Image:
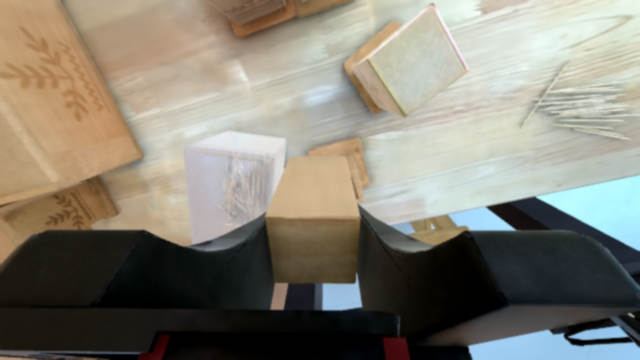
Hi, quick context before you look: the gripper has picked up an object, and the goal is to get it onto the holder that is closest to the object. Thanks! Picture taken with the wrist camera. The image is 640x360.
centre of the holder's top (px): (342, 190)
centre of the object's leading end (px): (318, 181)
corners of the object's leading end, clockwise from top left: (289, 156), (346, 155), (344, 204), (293, 205)
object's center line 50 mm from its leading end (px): (316, 219)
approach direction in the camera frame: [0.02, -0.38, 0.93]
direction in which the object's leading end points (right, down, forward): [0.02, -0.43, 0.90]
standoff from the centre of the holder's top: 7.7 mm
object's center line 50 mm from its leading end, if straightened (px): (315, 215)
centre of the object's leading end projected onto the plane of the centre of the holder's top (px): (318, 178)
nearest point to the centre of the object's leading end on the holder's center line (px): (343, 194)

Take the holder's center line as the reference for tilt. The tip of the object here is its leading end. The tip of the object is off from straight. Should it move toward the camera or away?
away

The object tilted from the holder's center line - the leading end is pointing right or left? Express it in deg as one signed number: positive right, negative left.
0

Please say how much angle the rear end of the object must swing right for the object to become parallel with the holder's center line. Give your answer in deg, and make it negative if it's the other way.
0

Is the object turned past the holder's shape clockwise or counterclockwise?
clockwise

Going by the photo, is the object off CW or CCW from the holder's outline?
It's off 15° CW.

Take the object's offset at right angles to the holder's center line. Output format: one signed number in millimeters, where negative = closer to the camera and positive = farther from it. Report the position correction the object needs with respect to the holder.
12.7

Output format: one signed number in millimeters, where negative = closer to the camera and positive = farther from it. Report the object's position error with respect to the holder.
-12.7
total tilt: 3°
